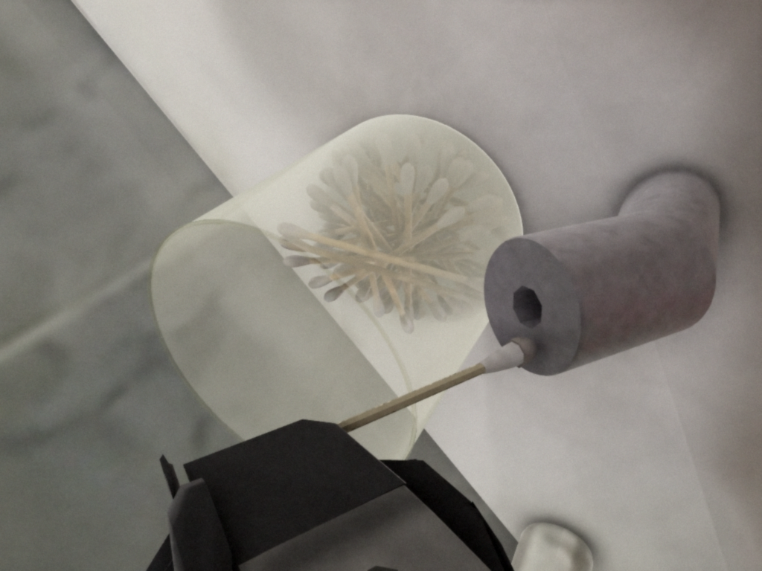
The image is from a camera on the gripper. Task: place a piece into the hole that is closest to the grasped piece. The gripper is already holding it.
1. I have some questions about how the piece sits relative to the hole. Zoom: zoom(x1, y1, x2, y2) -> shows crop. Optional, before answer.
zoom(420, 260, 600, 440)
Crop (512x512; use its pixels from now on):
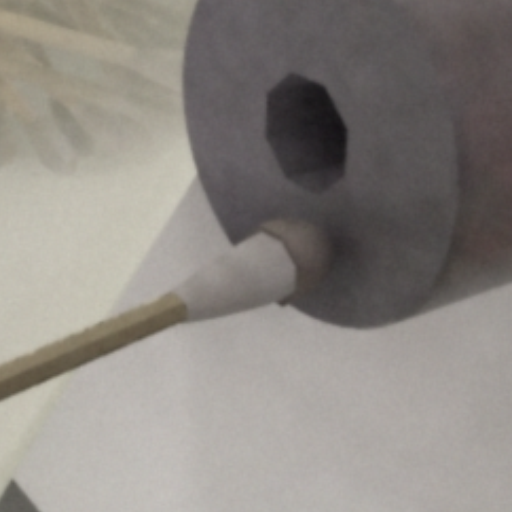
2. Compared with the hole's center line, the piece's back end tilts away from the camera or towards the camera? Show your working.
If it were straight, the piece would be seen about 52° from end-on
It's seen about 51° from end-on
Its back end leans 52 - 51 = 1° towards the camera, so its leading end points away from the camera
So: Towards
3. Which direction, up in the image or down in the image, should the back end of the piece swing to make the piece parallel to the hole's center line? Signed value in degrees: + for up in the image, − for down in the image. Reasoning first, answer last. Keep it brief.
Leading end at (321, 244)
20 mm back along its center line: (90, 343)
If it were straight, that would be at (78, 320)
The difference has a component of 24.9 px down in the image
At about 16.11 px/mm, that's 24.9 / 16.11 = 1.5 mm
Its back end leans asin(1.5 / 20) = 4° that way, so its leading end points up in the image
So: +4
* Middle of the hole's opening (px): (305, 133)
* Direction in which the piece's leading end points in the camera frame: [0.85, -0.26, 0.45]
